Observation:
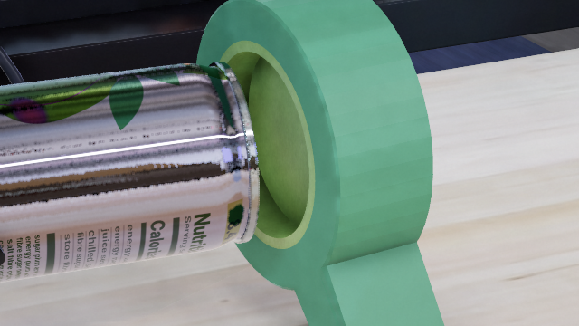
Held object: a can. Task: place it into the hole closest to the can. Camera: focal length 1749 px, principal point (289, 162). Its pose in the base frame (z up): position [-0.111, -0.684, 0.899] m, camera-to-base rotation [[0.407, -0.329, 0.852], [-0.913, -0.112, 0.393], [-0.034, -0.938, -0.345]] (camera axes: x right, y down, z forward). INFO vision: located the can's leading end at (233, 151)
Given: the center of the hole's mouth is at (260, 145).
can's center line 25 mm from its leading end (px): (147, 163)
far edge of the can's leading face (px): (212, 158)
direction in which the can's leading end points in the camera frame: [0.95, -0.13, 0.28]
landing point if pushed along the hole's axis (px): (260, 145)
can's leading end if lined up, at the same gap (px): (234, 151)
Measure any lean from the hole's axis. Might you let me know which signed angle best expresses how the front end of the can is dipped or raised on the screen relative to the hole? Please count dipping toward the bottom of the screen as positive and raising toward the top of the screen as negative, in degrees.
+5°
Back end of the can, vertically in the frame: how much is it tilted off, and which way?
5°, up
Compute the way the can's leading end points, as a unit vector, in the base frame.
[0.67, -0.74, 0.00]
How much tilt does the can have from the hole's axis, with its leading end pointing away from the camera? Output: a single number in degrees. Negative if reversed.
-11
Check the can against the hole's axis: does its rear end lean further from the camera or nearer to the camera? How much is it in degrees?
11° further
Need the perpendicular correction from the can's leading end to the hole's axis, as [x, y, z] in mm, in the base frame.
[-0.2, -0.3, 0.2]
